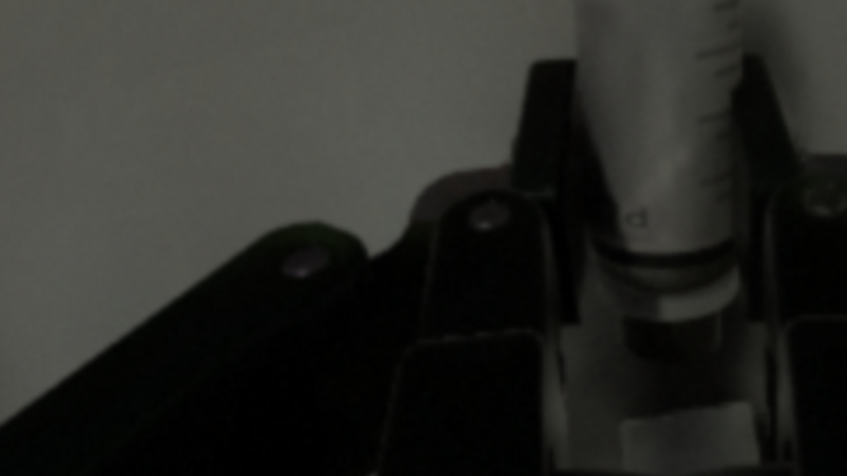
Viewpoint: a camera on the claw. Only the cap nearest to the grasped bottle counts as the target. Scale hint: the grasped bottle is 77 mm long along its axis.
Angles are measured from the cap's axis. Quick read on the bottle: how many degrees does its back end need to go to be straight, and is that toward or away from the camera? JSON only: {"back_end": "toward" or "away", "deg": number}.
{"back_end": "away", "deg": 34}

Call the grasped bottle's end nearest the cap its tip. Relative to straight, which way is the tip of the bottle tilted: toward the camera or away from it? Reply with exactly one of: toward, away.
away

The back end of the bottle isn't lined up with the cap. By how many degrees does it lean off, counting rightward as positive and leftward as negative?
+7°
